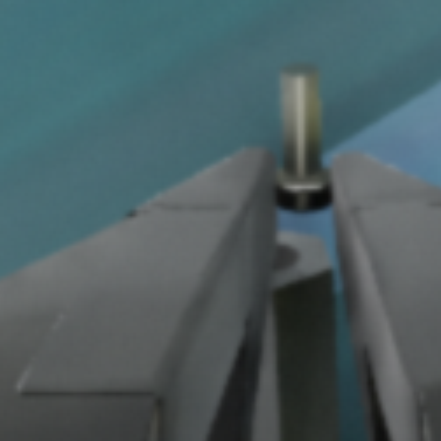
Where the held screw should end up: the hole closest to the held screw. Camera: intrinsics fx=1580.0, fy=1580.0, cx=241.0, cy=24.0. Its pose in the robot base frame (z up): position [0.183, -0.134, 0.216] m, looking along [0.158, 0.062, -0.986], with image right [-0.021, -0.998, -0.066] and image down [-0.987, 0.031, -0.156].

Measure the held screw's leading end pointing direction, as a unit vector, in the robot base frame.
[-0.89, 0.01, -0.45]
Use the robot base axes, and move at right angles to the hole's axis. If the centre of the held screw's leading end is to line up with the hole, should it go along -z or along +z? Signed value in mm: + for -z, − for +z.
+7.3
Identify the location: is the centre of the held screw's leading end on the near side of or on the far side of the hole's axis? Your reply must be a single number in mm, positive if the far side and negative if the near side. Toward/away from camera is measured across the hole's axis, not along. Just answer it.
-8.3
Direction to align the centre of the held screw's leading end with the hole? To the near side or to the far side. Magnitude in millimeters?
8.3 mm to the far side
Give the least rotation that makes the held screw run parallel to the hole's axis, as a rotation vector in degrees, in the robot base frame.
[0, 0, 1]
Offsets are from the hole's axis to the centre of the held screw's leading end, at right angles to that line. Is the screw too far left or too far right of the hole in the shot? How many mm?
Right, 4.5 mm
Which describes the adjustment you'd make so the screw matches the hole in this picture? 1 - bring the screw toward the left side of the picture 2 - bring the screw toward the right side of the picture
1
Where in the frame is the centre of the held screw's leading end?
[304, 200]
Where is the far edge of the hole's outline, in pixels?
[265, 242]
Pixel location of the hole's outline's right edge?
[300, 255]
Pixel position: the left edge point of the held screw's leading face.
[272, 201]
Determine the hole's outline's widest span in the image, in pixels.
68
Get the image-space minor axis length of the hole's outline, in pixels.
30
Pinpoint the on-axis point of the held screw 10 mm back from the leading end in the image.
[302, 111]
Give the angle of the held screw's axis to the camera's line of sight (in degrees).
66
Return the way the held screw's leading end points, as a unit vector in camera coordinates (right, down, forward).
[0.04, 0.95, 0.30]
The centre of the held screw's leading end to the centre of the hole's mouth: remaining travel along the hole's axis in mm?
10.3 mm
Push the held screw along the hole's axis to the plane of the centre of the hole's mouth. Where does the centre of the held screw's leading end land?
[308, 289]
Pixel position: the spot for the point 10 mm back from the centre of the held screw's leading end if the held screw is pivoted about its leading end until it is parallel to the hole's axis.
[301, 111]
